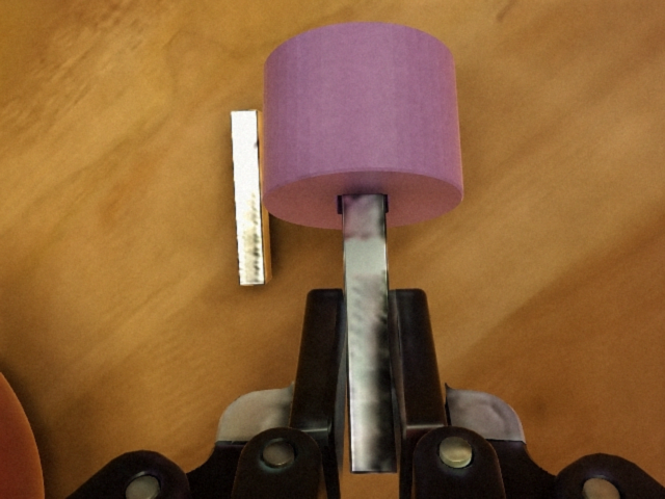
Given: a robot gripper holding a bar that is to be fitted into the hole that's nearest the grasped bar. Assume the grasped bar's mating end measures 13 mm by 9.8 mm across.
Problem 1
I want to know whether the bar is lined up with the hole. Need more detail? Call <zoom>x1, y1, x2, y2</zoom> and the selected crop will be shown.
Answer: <zoom>180, 130, 500, 450</zoom>
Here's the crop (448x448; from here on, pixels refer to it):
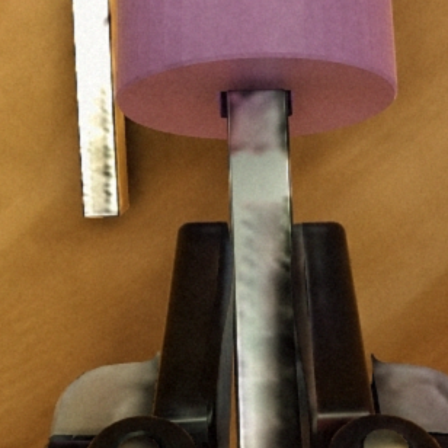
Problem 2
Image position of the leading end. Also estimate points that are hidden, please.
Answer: (257, 101)
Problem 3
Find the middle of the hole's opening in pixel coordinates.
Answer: (255, 104)
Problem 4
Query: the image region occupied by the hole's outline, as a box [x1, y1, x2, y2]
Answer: [215, 88, 294, 118]
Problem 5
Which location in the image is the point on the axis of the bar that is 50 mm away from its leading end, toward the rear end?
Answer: (263, 427)
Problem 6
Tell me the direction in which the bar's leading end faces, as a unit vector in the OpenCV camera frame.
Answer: [0.00, -0.97, 0.26]
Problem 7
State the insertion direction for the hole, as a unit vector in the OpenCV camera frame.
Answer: [-0.02, -0.97, 0.22]
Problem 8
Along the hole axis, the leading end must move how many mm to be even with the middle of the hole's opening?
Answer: 1.3 mm
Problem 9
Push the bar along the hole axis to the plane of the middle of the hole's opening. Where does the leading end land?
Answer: (257, 93)
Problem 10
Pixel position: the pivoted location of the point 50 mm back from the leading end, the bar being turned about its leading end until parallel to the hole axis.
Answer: (268, 426)
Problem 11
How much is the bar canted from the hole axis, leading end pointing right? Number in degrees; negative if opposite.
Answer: 1
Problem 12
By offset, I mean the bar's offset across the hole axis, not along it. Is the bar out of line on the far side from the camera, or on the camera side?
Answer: On the camera side, 5.9 mm.
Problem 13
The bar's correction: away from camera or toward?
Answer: Away from the camera.
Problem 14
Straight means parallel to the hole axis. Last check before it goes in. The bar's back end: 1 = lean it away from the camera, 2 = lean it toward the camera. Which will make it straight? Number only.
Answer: 1
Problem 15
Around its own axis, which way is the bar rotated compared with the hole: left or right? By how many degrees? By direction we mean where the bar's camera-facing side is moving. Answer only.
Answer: left, 1 degree
